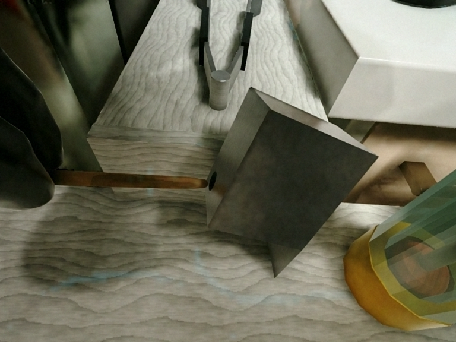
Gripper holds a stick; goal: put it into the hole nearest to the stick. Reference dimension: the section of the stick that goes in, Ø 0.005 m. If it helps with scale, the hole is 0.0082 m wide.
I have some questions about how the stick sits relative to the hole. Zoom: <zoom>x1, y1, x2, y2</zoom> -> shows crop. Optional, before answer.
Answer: <zoom>140, 110, 240, 210</zoom>
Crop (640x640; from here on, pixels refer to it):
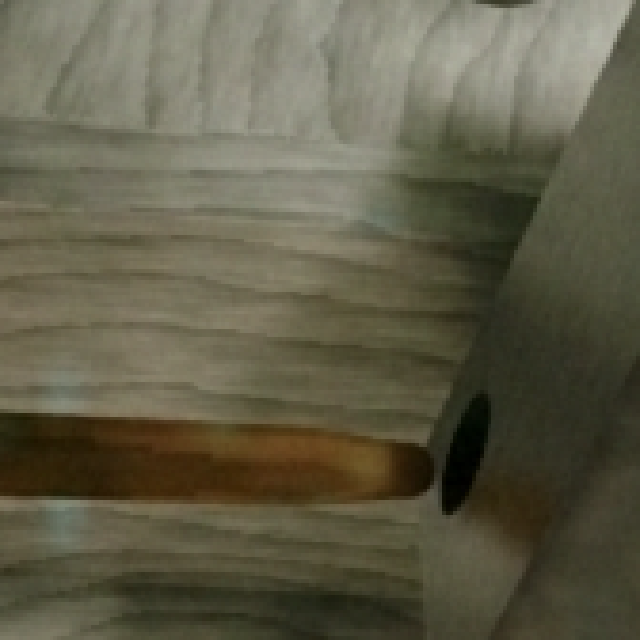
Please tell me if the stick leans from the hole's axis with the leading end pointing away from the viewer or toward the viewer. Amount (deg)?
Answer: 5° away
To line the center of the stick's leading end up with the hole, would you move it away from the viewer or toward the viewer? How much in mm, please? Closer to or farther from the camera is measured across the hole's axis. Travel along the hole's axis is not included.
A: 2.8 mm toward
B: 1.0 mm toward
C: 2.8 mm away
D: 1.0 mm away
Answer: A
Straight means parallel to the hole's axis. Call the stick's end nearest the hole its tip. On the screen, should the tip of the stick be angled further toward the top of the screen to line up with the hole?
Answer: No
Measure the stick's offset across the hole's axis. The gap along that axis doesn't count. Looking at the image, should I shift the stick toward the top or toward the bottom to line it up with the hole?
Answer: Shift it toward the top of the image.
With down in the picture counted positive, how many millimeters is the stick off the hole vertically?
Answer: 1.7 mm
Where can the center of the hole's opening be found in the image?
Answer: [465, 452]
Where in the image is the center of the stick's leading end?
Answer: [434, 471]
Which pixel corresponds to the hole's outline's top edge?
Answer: [484, 390]
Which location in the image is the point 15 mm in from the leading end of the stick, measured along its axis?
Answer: [195, 462]
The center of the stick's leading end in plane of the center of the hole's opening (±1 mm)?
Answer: yes
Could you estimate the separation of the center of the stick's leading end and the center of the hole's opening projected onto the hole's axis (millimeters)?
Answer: 0.8
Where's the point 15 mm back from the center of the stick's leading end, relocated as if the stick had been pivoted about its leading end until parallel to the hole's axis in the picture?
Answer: [203, 403]
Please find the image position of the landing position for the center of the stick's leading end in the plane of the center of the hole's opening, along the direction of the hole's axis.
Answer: [446, 475]
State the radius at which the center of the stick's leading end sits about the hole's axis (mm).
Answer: 3.3
